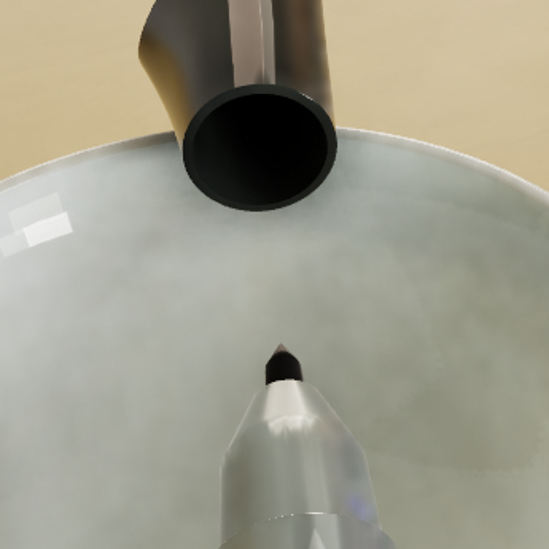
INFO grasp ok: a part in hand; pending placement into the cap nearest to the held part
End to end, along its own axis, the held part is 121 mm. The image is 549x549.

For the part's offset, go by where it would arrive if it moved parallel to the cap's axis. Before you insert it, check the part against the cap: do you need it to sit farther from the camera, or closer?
Farther

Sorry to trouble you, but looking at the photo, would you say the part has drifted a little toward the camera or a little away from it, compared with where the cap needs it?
toward

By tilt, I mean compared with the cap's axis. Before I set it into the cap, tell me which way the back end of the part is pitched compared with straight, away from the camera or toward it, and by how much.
Away from the camera by 4°

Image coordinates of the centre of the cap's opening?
[260, 150]

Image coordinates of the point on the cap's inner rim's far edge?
[266, 205]

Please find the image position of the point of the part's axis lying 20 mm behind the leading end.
[299, 527]

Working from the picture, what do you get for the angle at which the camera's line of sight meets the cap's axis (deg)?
36 degrees

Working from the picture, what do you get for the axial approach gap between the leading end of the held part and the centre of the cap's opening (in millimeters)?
33 mm

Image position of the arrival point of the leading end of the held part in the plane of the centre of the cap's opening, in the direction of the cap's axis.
[257, 123]

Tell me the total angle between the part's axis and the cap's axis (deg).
4 degrees
